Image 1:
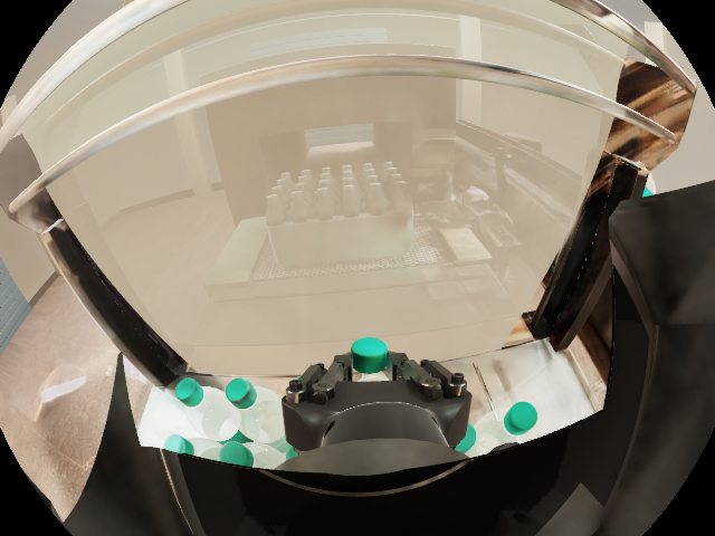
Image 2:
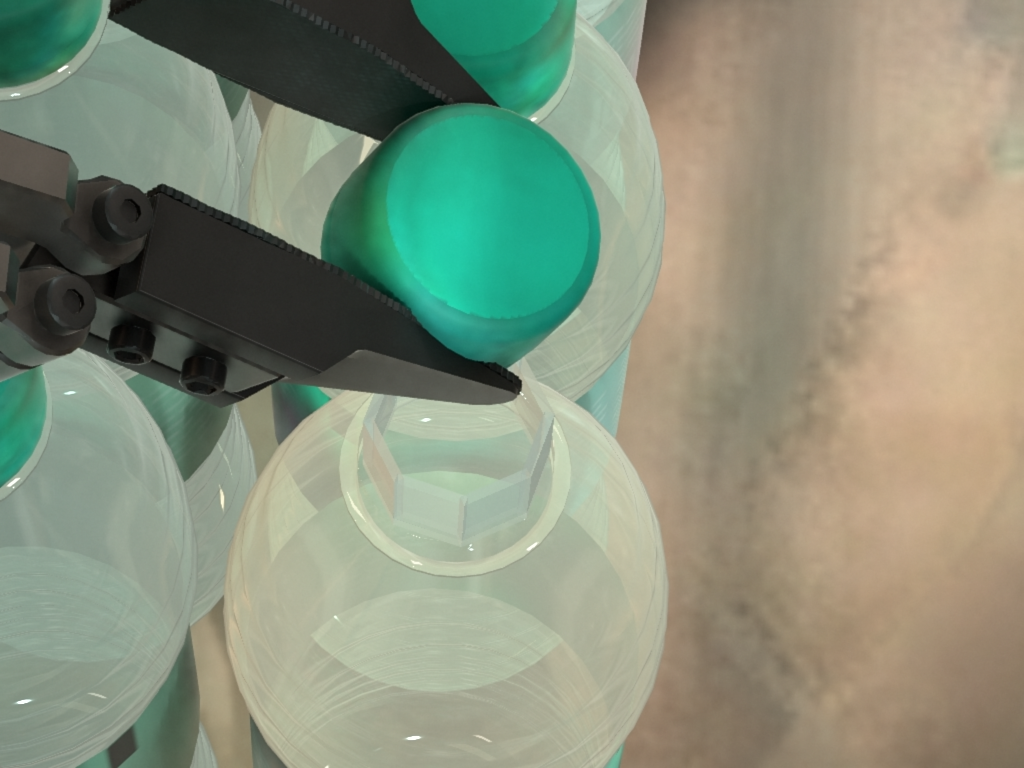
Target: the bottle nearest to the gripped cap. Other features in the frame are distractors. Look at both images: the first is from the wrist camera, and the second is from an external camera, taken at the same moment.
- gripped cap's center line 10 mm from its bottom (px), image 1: (369, 353)
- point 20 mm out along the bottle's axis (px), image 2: (463, 352)
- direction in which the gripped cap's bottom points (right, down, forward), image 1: [0.01, 0.95, 0.31]
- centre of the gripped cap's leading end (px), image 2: (438, 265)
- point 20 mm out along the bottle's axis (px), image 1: (373, 368)
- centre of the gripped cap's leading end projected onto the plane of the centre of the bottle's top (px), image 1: (370, 383)
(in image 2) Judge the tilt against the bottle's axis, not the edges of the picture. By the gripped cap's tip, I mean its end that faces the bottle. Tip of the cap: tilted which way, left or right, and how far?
19° to the left
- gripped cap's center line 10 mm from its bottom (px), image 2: (466, 238)
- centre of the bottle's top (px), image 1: (373, 379)
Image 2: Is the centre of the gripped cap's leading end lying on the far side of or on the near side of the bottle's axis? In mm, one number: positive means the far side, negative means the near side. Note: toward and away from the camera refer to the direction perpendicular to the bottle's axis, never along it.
3.5
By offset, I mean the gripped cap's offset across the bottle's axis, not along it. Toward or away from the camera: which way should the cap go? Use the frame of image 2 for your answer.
Toward the camera
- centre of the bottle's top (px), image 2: (458, 417)
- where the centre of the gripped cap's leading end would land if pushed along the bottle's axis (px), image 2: (431, 391)
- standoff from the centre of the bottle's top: 37.0 mm
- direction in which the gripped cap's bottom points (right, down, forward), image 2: [-0.36, 0.30, 0.89]
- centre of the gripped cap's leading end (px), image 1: (369, 362)
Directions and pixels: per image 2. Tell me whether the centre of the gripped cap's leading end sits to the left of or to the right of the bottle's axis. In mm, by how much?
3.8 mm left
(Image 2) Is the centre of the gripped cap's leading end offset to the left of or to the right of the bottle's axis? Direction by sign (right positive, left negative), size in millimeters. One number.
-3.8
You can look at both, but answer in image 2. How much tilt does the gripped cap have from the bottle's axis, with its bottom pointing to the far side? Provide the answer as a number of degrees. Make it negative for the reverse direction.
6
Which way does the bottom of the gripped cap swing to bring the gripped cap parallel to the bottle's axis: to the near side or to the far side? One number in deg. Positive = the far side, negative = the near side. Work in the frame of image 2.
-6
